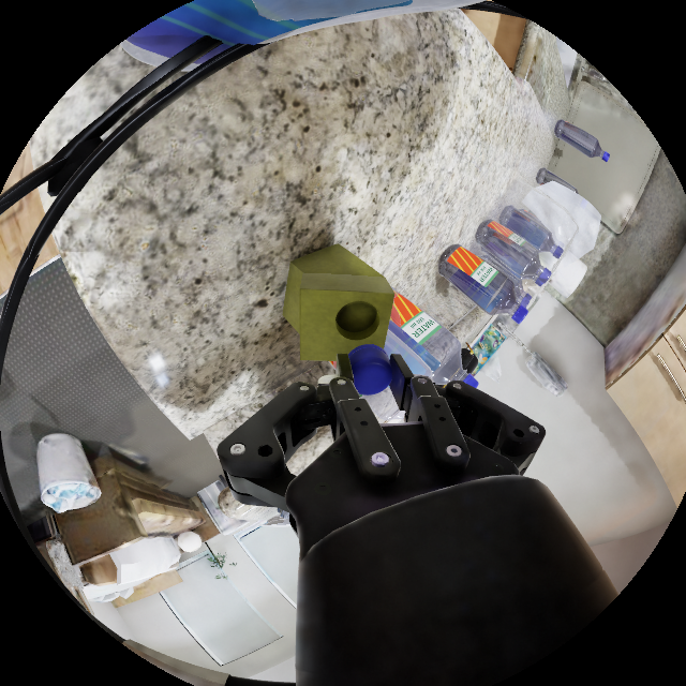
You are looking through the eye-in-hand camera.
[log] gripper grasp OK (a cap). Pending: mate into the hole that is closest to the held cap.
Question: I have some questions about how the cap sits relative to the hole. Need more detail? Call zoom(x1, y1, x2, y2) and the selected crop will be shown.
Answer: zoom(290, 270, 440, 420)
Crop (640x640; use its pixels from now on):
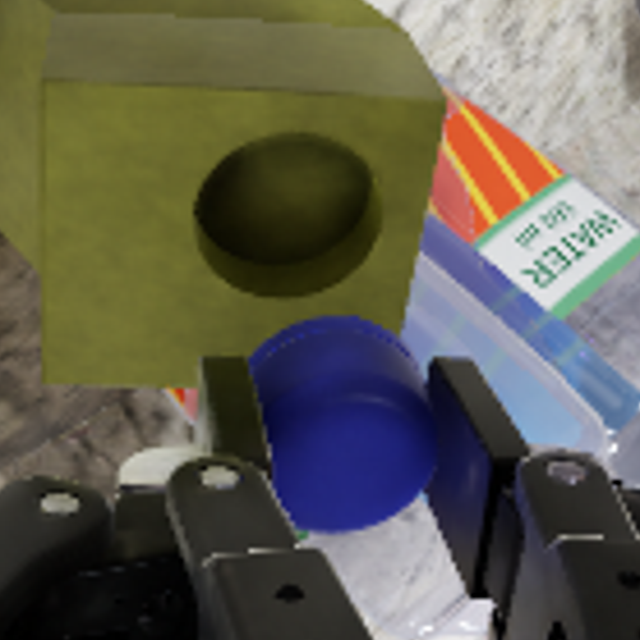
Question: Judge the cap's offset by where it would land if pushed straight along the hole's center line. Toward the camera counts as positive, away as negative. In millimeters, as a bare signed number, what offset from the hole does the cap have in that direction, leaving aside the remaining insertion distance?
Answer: -18
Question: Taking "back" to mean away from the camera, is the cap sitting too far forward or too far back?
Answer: too far back
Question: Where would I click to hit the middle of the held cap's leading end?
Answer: (328, 396)
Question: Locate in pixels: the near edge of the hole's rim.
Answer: (269, 135)
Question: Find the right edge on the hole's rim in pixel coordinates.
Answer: (383, 198)
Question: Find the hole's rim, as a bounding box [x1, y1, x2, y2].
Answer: [193, 132, 382, 298]
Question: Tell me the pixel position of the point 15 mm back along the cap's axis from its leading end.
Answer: (341, 454)
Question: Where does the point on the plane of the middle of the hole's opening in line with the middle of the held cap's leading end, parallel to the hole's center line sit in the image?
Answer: (307, 304)
